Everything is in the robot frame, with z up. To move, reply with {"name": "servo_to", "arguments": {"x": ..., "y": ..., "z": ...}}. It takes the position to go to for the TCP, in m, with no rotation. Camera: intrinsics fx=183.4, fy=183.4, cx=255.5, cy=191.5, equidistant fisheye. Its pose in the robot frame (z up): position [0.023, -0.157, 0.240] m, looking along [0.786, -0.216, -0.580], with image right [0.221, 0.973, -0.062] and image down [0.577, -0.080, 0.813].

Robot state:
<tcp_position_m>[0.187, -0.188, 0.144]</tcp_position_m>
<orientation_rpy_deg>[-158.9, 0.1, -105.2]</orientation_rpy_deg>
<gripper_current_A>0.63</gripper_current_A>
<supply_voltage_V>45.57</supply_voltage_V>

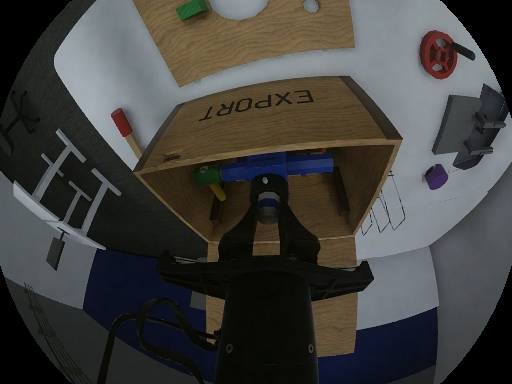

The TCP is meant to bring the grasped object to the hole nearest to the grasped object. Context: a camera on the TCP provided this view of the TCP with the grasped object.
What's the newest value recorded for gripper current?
0.63 A
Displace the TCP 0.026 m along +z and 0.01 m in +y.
{"name": "servo_to", "arguments": {"x": 0.187, "y": -0.178, "z": 0.170}}
